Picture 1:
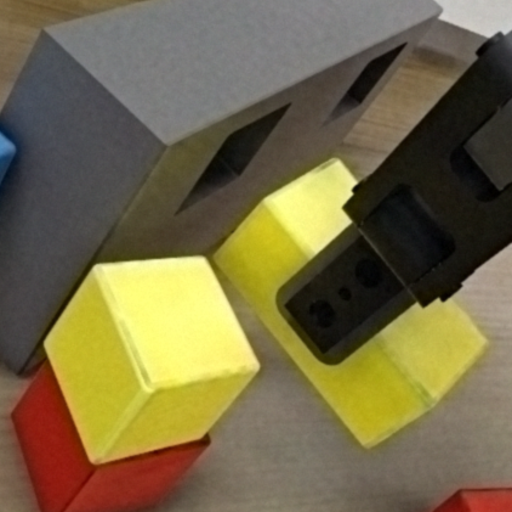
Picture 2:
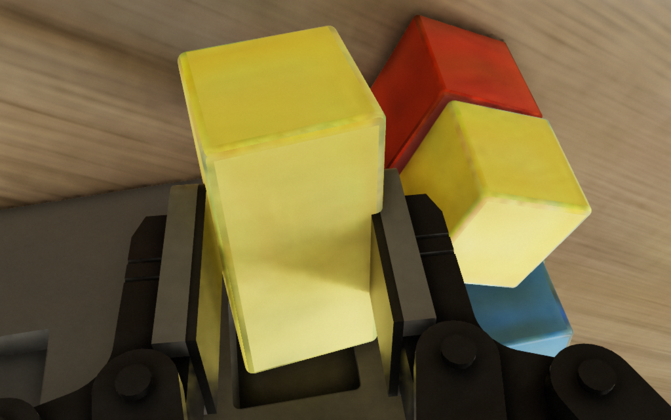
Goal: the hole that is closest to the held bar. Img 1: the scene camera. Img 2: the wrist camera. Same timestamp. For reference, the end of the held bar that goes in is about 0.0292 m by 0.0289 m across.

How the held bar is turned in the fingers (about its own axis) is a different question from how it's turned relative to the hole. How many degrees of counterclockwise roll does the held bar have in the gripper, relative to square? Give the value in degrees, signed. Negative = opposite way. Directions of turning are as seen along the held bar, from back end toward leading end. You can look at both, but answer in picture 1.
12
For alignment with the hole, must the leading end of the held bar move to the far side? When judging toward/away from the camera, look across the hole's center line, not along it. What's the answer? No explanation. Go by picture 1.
yes
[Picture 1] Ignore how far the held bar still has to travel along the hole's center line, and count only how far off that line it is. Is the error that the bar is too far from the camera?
No
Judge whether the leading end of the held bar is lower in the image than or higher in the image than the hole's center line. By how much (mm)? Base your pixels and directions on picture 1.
1.8 mm lower
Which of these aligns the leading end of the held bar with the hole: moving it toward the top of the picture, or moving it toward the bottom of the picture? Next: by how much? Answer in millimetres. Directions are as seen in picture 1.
1.8 mm up
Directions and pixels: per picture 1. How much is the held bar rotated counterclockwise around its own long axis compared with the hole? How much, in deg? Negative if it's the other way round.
9
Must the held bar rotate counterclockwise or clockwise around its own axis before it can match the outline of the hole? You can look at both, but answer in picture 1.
clockwise
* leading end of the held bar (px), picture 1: [274, 205]
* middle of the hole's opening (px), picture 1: [234, 157]
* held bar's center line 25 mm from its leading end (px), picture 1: [337, 283]
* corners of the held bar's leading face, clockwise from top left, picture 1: [262, 197], [338, 153], [283, 211], [209, 257]
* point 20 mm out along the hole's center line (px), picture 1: [291, 211]
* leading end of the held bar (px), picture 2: [297, 307]
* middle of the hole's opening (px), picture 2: [291, 341]
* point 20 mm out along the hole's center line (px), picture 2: [280, 299]
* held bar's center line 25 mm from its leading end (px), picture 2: [290, 232]
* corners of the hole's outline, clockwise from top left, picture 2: [227, 299], [343, 280], [362, 388], [233, 410]
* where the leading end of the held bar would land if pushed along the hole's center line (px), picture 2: [305, 340]
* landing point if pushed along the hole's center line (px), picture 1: [227, 161]
